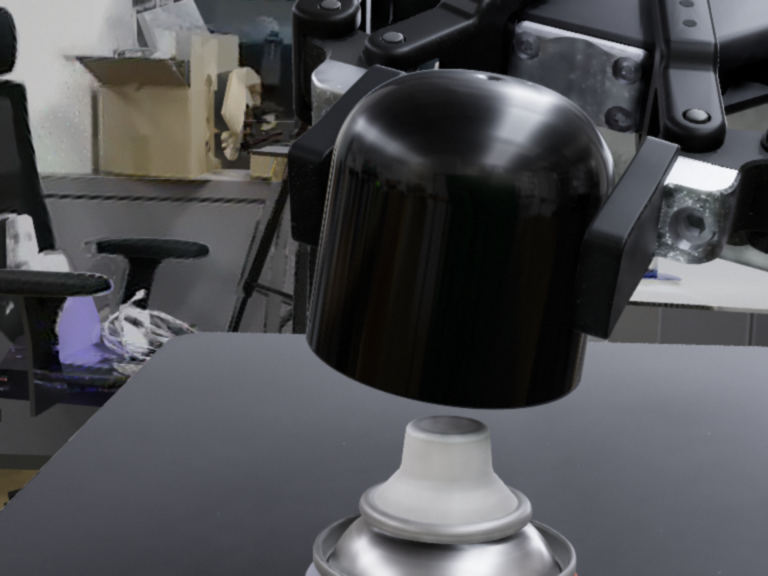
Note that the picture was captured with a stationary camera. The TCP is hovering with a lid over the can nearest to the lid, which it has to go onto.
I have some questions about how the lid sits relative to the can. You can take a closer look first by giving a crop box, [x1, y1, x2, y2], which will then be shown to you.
[280, 80, 700, 500]
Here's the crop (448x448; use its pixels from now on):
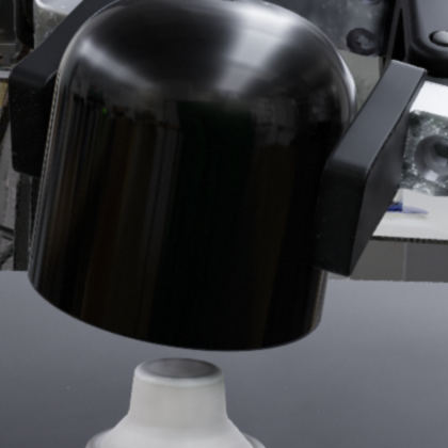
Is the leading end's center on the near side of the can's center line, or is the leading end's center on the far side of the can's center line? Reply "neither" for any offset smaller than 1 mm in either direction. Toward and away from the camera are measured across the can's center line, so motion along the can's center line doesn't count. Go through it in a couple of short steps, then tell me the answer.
Leading end at (174, 289), can at (179, 367)
Gap along the axis ≈ 12.0 mm
Pushed straight on, it lands at (172, 353)
Its miss has a component of 13.8 px to the far side
Scale that way ≈ 1.44 px/mm
Offset = 13.8 / 1.44 = 9.6 mm
Answer: far side
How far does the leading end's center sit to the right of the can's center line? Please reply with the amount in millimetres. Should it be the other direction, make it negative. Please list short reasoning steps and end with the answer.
Leading end at (174, 289), can at (179, 367)
Gap along the axis ≈ 12.0 mm
Pushed straight on, it lands at (172, 353)
Its miss has a component of 7.4 px left
Scale that way ≈ 5.61 px/mm
Offset = 7.4 / 5.61 = 1.3 mm
Answer: -1.3
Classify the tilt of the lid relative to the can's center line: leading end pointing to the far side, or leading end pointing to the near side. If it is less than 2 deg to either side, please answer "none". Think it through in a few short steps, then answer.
If it were straight, the lid would be seen about 78° from end-on
It's seen about 69° from end-on
Its tail end leans 78 - 69 = 9° to the near side, so its leading end points to the far side
Answer: far side
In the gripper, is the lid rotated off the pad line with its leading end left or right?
right
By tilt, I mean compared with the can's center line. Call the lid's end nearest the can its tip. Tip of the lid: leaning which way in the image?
Left
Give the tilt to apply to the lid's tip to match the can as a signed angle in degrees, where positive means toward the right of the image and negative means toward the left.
+7°
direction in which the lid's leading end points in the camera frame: [-0.14, 0.94, 0.31]
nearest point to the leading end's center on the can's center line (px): (181, 300)
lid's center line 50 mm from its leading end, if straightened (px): (182, 8)
